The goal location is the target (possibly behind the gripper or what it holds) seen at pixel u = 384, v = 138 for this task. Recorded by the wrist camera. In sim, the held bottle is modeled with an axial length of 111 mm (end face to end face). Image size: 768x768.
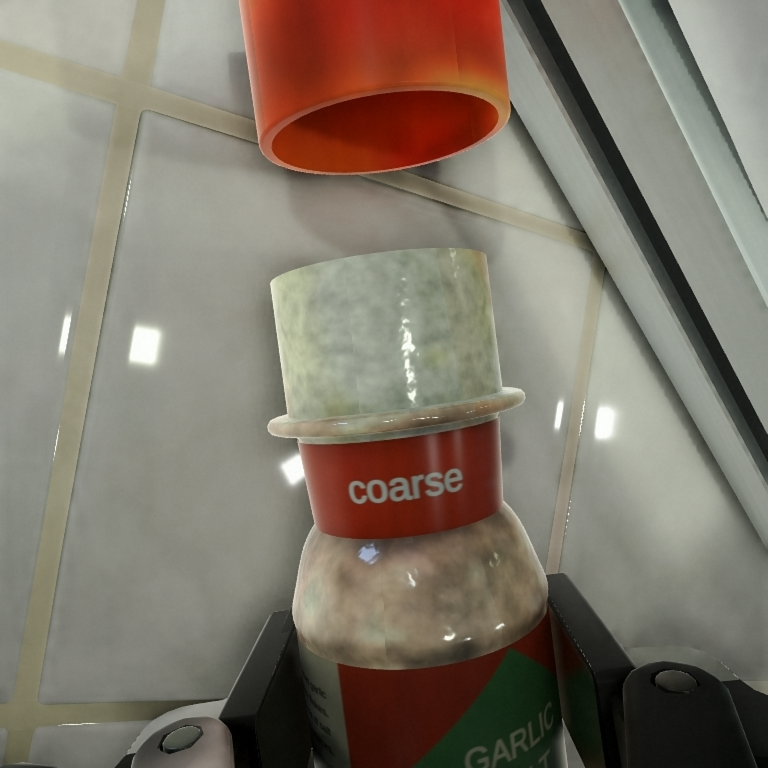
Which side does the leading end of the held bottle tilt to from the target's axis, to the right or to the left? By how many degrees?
0 degrees
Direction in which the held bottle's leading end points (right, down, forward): [-0.13, -0.99, -0.03]

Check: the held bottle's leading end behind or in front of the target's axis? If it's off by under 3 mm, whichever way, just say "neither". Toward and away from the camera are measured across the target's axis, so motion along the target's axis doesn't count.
neither

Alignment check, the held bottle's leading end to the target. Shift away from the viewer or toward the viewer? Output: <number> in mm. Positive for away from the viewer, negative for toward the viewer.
-0.5
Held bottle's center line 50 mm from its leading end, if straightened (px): x=413, y=547
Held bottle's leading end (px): x=378, y=272
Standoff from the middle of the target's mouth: 22.5 mm
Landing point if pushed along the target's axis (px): x=361, y=142
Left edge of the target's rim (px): x=272, y=153
